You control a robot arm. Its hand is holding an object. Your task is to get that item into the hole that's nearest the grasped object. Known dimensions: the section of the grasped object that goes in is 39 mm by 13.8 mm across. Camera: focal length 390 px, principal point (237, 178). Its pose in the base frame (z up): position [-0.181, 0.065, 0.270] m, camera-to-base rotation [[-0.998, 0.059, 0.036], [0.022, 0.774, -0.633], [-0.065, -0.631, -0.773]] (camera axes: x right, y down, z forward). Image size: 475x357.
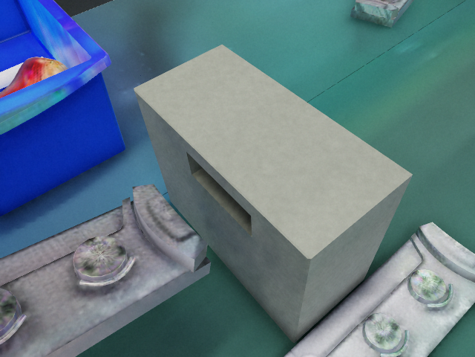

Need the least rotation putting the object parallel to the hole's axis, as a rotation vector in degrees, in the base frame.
[-9, 11, -2]
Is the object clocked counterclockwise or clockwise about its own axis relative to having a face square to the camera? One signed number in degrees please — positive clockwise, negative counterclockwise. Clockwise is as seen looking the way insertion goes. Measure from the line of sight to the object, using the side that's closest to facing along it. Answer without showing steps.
-35
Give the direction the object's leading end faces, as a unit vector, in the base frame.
[-0.75, -0.61, -0.24]
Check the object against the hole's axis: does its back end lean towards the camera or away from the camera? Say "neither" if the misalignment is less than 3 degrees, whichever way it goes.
Towards
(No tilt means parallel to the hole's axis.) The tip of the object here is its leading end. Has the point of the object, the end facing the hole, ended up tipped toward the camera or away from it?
Away from it
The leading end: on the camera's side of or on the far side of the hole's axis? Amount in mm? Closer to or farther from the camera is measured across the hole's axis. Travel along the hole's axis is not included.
Camera's side, 0.7 mm
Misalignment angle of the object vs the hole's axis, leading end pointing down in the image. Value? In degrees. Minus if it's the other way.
6
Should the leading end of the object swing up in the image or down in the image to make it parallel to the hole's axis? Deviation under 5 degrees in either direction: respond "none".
Up
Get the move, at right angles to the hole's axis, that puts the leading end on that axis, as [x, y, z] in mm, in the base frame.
[1.0, -1.3, 0.3]
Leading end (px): (178, 224)
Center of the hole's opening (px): (218, 193)
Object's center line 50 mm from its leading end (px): (35, 297)
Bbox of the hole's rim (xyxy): [186, 151, 252, 237]
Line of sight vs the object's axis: 68 degrees
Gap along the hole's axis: 19.3 mm
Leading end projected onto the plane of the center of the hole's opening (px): (220, 196)
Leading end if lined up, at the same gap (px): (175, 221)
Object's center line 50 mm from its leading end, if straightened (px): (47, 312)
